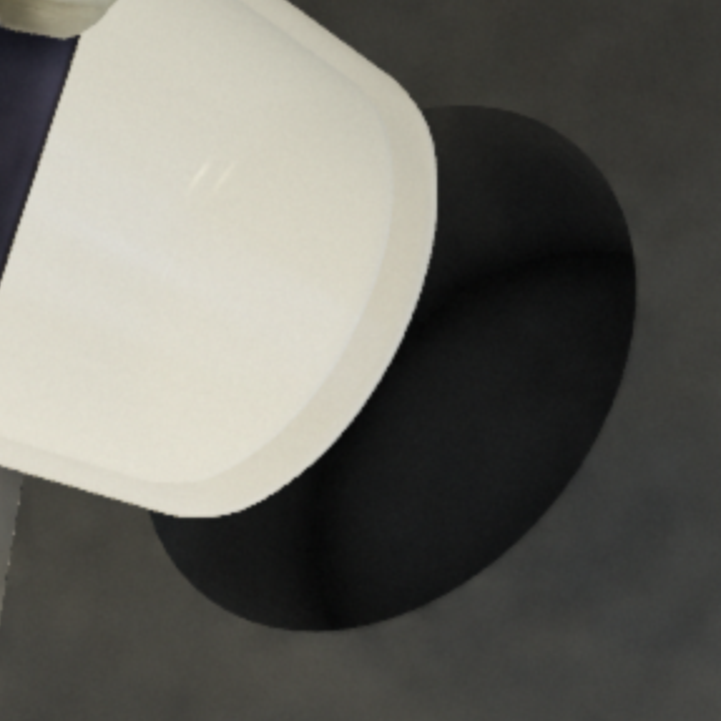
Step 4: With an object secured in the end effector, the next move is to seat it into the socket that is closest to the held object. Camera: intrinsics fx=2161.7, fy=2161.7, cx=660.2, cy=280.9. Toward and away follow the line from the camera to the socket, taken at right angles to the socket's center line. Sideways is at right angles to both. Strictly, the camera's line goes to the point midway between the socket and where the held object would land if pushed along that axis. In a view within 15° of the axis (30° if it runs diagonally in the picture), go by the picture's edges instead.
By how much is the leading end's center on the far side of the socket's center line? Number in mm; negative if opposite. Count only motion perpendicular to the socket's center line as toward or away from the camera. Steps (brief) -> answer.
Leading end at (293, 300), socket at (377, 354)
Gap along the axis ≈ 5.8 mm
Pushed straight in, it lands at (339, 335)
Its miss has a component of 41.0 px to the far side
Scale that way ≈ 10.13 px/mm
Offset = 41.0 / 10.13 = 4.0 mm
Answer: 4.0

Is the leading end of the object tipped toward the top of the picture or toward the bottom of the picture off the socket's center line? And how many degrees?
Up, 11°

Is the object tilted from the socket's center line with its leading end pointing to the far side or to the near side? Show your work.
If it were straight, the object would be seen about 46° from end-on
It's seen about 60° from end-on
Its tail end leans 60 - 46 = 14° to the far side, so its leading end points to the near side
Answer: Near side
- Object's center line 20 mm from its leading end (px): (49, 178)
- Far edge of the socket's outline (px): (223, 232)
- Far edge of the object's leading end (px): (213, 222)
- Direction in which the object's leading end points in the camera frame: [0.68, 0.40, 0.61]
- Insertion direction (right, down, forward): [0.43, 0.46, 0.78]
